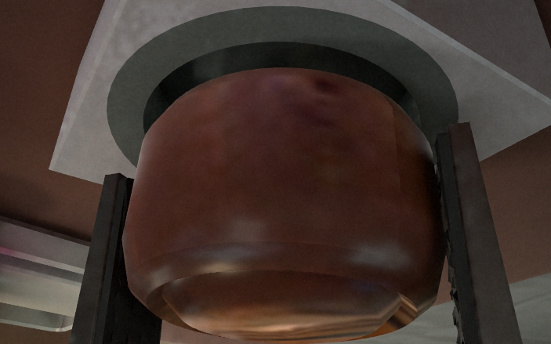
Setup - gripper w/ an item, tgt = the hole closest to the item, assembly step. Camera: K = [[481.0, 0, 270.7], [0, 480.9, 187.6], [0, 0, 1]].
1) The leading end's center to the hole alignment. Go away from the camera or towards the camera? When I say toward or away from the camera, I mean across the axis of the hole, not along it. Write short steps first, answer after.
Leading end at x=285, y=157, hole at x=280, y=143
Gap along the axis ≈ 5.6 mm
Pushed straight in, it lands at x=285, y=139
Its miss has a component of 4.2 px towards the camera
Scale that way ≈ 2.27 px/mm
Offset = 4.2 / 2.27 = 1.9 mm
Answer: Away

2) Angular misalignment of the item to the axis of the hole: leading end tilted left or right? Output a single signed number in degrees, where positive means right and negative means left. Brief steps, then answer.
Leading end at x=285, y=157
30 mm back along its center line: x=281, y=274
If it were straight, that would be at x=283, y=274
The difference has a component of 2.0 px left
At about 4.65 px/mm, that's 2.0 / 4.65 = 0.4 mm
Its rear end leans asin(0.4 / 30) = 1° that way, so its leading end points right
Answer: 1

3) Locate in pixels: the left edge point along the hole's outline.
x=146, y=140

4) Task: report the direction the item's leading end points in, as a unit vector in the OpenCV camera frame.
[0.04, -0.87, 0.49]
